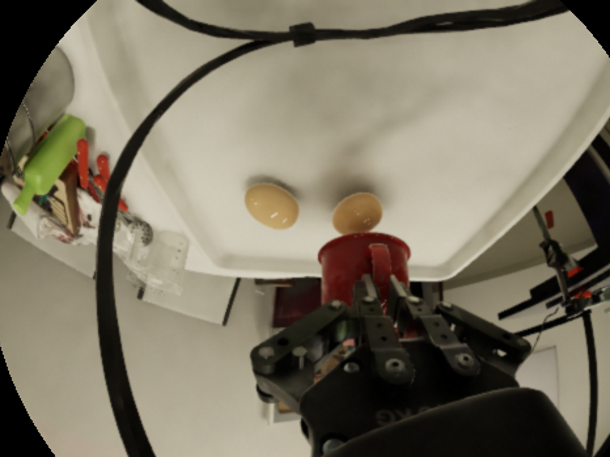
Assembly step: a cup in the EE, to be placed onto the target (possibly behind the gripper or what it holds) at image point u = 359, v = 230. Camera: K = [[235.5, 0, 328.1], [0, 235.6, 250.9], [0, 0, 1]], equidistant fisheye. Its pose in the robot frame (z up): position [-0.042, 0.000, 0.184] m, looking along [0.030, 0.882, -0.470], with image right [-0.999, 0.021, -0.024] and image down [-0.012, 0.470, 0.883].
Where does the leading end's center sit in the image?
[363, 255]
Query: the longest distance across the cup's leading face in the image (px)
91 px
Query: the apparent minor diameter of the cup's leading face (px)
43 px
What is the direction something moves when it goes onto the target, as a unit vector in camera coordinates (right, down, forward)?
[0.02, -0.88, 0.47]
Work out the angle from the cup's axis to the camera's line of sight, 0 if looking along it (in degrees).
63 degrees
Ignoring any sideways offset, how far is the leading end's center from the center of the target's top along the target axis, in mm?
28.6 mm
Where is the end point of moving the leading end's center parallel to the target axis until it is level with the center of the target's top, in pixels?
[362, 231]
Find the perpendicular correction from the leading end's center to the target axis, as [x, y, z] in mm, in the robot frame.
[3.2, -1.3, 0.0]
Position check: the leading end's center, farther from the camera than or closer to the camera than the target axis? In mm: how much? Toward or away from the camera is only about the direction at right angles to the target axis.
Can't tell exactly from this view: probably between 6.0 mm closer and 5.0 mm farther. A closer look or another angle would help.
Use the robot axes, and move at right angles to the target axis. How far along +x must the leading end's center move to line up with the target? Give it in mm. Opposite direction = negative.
3.2
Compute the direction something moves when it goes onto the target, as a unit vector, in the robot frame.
[0.00, 0.00, -1.00]
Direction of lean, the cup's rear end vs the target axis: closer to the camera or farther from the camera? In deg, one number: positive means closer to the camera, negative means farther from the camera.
1
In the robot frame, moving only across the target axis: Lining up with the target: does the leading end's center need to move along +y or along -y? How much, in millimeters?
Can't tell exactly from this view: probably between 5.0 mm -y and 6.0 mm +y. A closer look or another angle would help.
